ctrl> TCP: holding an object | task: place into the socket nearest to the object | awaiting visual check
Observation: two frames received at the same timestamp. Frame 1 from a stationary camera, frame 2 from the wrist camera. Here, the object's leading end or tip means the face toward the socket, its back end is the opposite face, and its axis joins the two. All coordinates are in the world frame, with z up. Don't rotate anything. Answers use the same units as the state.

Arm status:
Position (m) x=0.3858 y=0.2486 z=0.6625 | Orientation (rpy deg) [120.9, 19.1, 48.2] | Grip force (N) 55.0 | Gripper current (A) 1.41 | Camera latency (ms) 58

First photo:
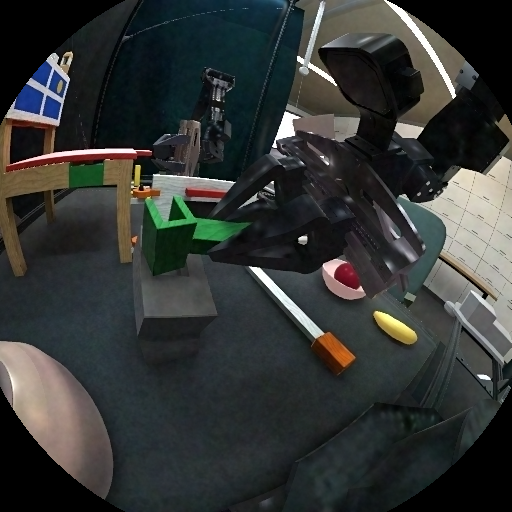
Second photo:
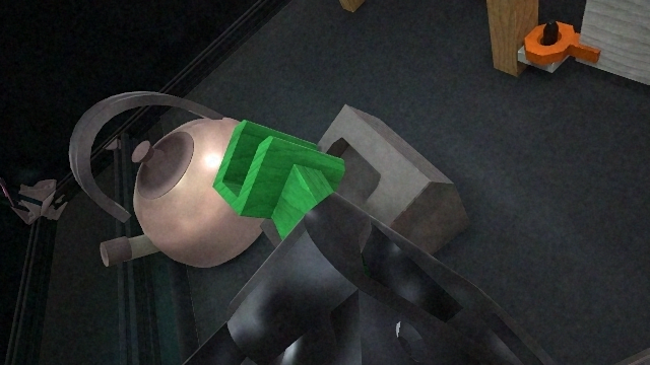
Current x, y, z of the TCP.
x=0.3858 y=0.2486 z=0.6625
